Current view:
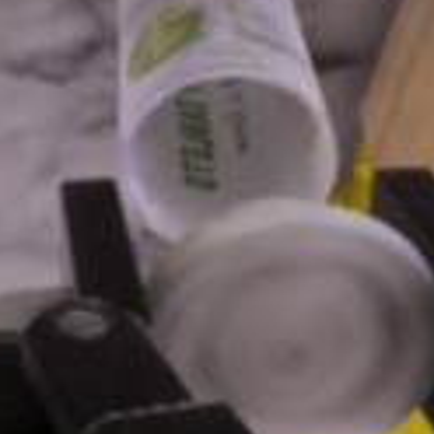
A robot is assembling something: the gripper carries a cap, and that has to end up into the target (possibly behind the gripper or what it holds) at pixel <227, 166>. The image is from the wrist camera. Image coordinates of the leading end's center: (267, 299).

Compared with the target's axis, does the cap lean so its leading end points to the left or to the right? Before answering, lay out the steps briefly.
Leading end at (267, 299)
10 mm back along its center line: (287, 350)
If it were straight, that would be at (276, 352)
The difference has a component of 10.6 px to the right
At about 9.29 px/mm, that's 10.6 / 9.29 = 1.1 mm
Its tail end leans asin(1.1 / 10) = 6° that way, so its leading end points to the left
Answer: Left
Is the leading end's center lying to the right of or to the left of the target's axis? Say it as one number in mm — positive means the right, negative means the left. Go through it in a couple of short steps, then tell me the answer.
Leading end at (267, 299), target at (227, 166)
Gap along the axis ≈ 32.5 mm
Pushed straight in, it lands at (243, 161)
Its miss has a component of 17.3 px to the right
Scale that way ≈ 7.36 px/mm
Offset = 17.3 / 7.36 = 2.4 mm
Answer: 2.4
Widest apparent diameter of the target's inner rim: 203 px
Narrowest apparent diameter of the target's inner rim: 171 px
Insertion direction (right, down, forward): [0.10, -0.49, 0.87]
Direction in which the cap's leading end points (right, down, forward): [-0.01, -0.45, 0.89]
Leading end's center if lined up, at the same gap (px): (247, 305)
